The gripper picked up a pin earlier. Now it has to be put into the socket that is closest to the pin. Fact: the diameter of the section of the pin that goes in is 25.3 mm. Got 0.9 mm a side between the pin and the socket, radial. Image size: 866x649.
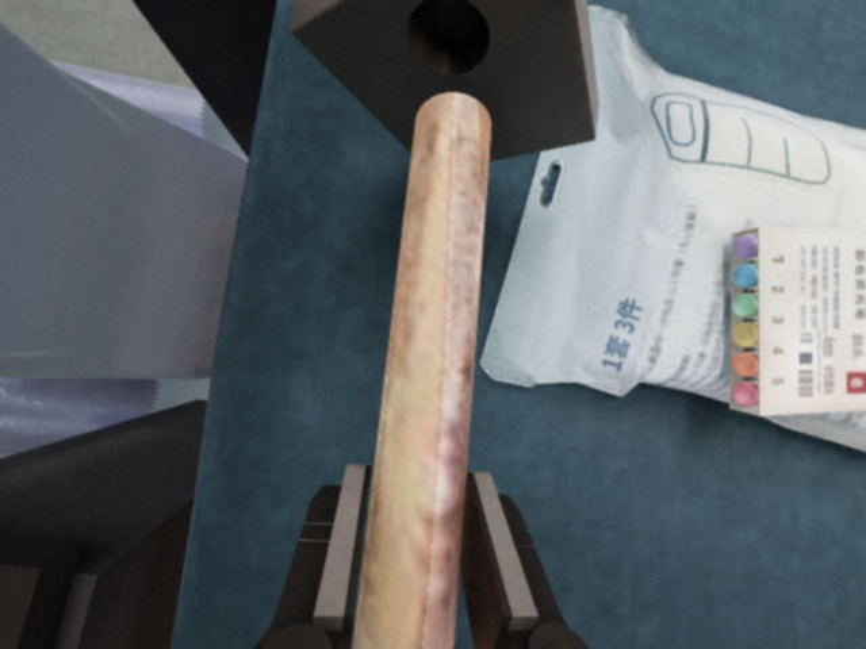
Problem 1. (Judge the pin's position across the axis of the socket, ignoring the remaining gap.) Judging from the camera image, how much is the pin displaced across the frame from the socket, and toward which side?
5 mm toward the right
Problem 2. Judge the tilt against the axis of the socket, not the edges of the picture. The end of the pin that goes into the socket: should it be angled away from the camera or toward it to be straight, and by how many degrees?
Toward the camera, 6°
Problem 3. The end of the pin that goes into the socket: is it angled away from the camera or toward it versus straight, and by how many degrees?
Away from the camera, 6°
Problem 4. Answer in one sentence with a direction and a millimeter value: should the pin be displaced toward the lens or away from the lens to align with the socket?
It should be displaced 4 mm toward the lens.
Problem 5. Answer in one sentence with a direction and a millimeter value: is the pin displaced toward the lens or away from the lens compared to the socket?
It is displaced 4 mm away from the lens.
